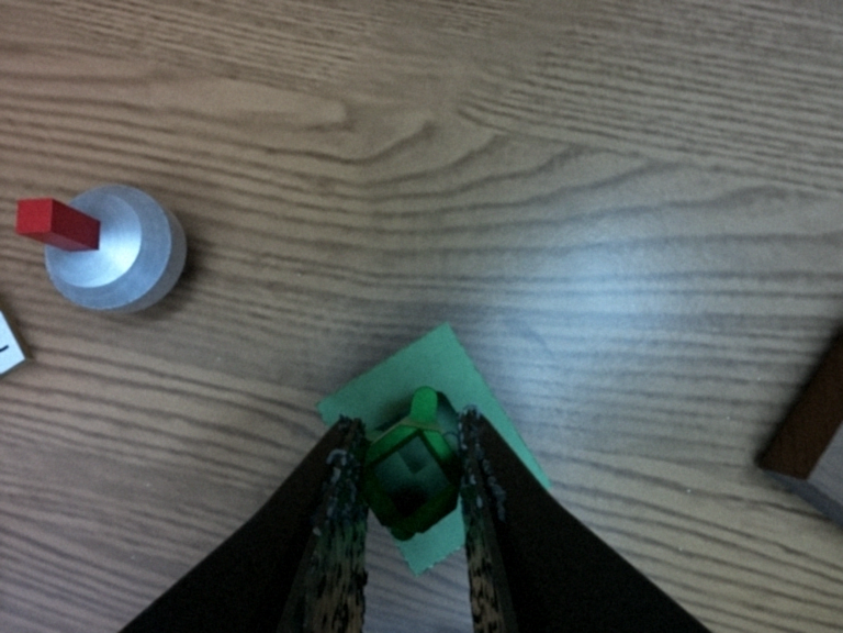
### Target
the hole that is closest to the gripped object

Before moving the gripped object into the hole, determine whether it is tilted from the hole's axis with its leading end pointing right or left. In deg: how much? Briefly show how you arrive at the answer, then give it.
Leading end at (417, 448)
30 mm back along its center line: (414, 464)
If it were straight, that would be at (413, 469)
The difference has a component of 0.7 px right
At about 4.63 px/mm, that's 0.7 / 4.63 = 0.2 mm
Its rear end leans asin(0.2 / 30) = 0° that way
So: 0°

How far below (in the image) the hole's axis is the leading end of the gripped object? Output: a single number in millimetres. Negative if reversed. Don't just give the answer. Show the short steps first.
Leading end at (417, 448), hole at (425, 454)
Gap along the axis ≈ 7.2 mm
Pushed straight in, it lands at (418, 444)
Its miss has a component of 10.2 px up in the image
Scale that way ≈ 3.47 px/mm
Offset = 10.2 / 3.47 = 2.9 mm
So: -2.9

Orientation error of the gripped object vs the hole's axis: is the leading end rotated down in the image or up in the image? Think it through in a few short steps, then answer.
Leading end at (417, 448)
30 mm back along its center line: (414, 464)
If it were straight, that would be at (413, 469)
The difference has a component of 5.2 px up in the image
At about 4.82 px/mm, that's 5.2 / 4.82 = 1.1 mm
Its rear end leans asin(1.1 / 30) = 2° that way, so its leading end points down in the image
So: down

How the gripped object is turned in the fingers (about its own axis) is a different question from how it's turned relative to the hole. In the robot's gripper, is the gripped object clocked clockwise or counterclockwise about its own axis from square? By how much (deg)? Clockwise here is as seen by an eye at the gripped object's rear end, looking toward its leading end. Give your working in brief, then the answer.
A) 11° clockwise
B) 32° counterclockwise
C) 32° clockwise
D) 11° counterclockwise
Across its leading end, its midline runs from (392, 410) to (444, 487)
Square in the fingers, that would run from (415, 401) to (420, 496)
So it's rolled about 32° counterclockwise
So: B

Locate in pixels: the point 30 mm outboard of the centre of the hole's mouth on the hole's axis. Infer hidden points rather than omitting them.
(423, 476)

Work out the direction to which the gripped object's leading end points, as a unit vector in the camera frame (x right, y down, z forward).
[0.02, 0.17, 0.98]
